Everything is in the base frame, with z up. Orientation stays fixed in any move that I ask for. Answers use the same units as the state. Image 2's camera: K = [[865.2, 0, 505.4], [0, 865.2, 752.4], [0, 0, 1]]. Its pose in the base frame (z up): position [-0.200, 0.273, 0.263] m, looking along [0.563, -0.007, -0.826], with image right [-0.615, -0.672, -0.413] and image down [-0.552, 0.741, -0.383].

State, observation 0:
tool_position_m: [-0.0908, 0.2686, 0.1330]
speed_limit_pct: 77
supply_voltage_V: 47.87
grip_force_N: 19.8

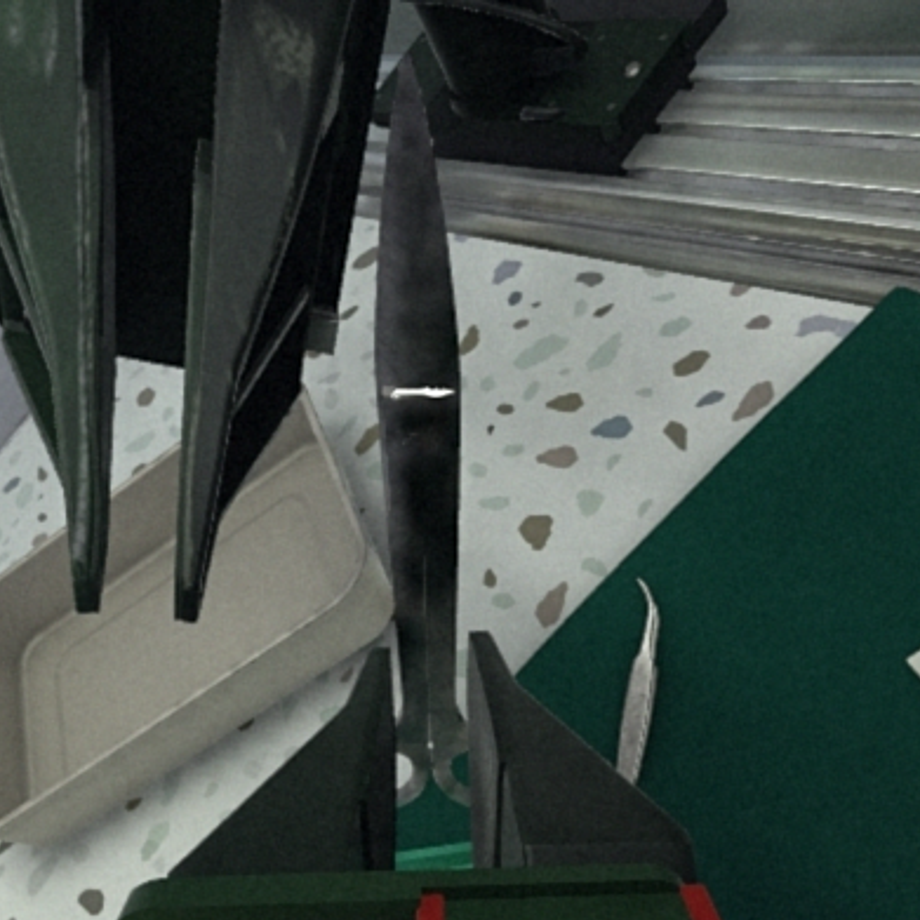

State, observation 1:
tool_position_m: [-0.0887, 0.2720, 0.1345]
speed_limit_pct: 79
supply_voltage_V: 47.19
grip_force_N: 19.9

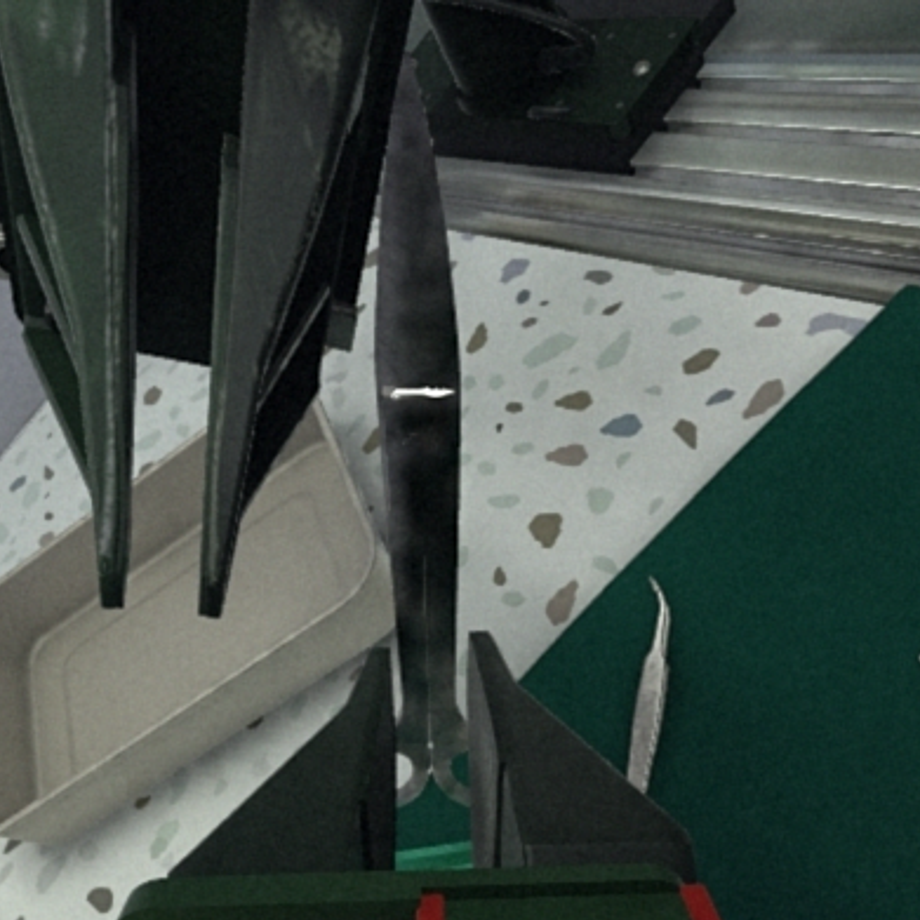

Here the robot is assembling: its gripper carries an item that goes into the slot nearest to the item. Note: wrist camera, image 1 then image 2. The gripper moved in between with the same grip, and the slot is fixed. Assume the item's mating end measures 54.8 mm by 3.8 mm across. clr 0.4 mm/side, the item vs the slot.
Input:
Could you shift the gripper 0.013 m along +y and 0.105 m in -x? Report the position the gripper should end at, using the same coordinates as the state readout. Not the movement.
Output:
[-0.1937, 0.2850, 0.1345]

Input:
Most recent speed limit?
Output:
79%

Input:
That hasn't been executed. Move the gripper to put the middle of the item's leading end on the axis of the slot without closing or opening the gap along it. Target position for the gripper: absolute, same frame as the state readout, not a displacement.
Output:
[-0.0882, 0.2717, 0.1343]
